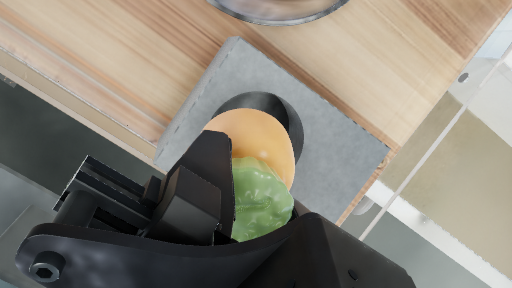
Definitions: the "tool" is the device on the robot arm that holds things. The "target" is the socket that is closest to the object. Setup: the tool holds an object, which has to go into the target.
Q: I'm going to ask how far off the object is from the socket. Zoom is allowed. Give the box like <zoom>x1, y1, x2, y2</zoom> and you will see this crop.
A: <zoom>110, 0, 370, 260</zoom>
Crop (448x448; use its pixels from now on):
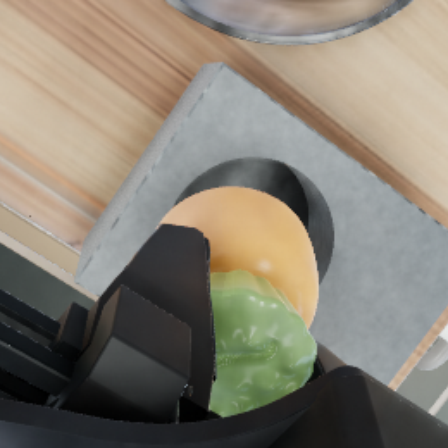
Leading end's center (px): [230, 258]
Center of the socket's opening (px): [251, 244]
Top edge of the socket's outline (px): [251, 157]
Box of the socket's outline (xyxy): [163, 157, 333, 326]
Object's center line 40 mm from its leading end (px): [232, 365]
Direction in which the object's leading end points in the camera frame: [-0.03, -0.48, 0.88]
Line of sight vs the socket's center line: 16°
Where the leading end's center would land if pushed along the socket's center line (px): [222, 244]
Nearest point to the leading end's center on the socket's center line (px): [261, 258]

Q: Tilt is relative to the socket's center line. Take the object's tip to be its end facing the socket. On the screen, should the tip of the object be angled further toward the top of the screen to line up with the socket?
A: No

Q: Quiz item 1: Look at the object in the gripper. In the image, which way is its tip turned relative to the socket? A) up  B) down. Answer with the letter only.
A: A

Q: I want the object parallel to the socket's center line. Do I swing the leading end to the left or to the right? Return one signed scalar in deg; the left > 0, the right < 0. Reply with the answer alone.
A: 7
